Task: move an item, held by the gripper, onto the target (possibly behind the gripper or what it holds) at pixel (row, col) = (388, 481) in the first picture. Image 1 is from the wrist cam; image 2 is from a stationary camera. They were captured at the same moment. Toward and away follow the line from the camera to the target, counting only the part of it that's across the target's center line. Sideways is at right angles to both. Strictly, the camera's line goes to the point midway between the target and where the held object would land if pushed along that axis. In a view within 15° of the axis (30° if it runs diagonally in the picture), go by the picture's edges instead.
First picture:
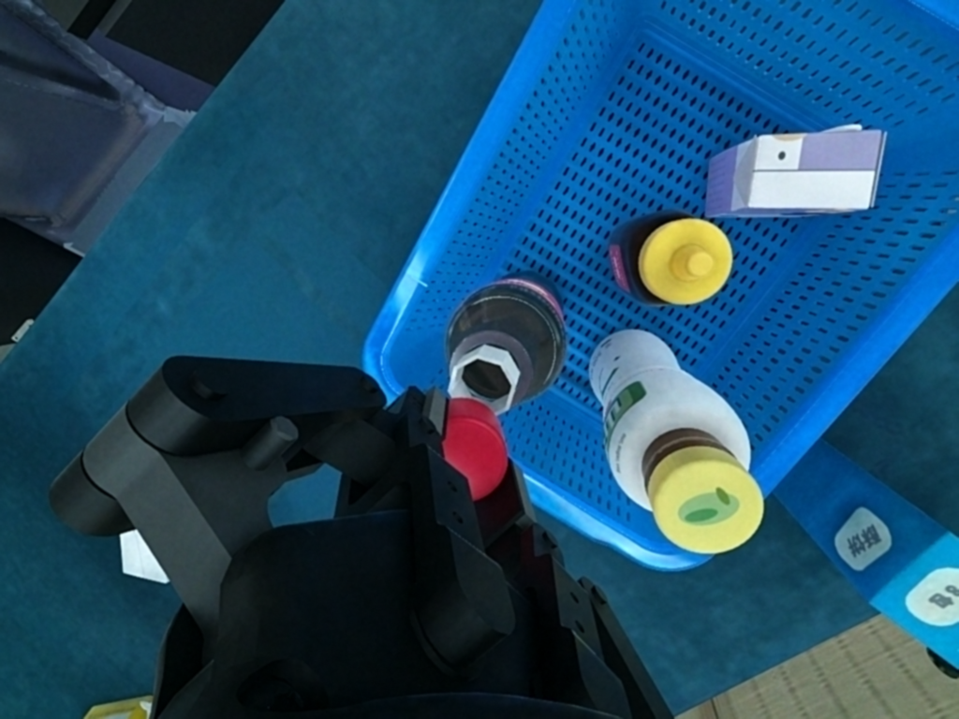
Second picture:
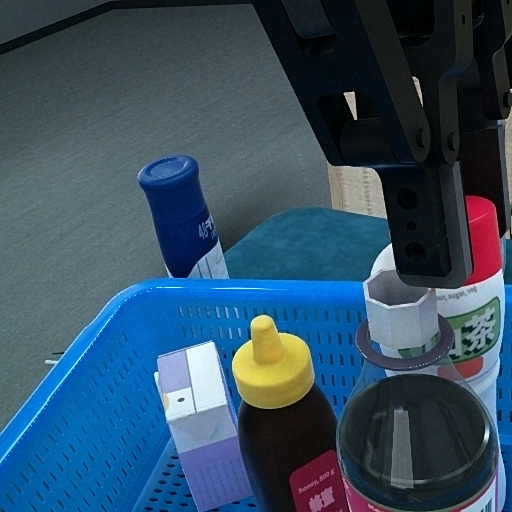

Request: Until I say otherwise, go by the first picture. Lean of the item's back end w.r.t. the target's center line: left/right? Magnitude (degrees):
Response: 11° right
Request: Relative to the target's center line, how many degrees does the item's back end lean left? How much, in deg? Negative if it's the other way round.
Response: -11
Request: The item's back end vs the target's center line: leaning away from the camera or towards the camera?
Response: towards
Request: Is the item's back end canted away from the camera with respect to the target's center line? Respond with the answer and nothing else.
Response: no
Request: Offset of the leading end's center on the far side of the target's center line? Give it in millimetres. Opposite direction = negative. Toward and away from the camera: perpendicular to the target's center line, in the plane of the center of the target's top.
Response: 18.2
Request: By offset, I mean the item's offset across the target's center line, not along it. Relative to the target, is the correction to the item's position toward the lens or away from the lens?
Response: Toward the lens
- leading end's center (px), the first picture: (460, 437)
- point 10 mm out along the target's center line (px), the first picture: (476, 396)
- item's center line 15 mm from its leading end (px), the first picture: (461, 455)
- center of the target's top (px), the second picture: (398, 286)
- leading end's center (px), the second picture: (453, 268)
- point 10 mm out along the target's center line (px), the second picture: (395, 261)
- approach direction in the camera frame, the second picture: [0.20, 0.83, 0.52]
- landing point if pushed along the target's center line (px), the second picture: (454, 282)
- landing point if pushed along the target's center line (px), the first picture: (463, 431)
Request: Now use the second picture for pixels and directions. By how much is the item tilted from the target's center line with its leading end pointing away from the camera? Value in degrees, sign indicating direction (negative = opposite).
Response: -11
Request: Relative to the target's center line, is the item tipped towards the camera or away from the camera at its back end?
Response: away
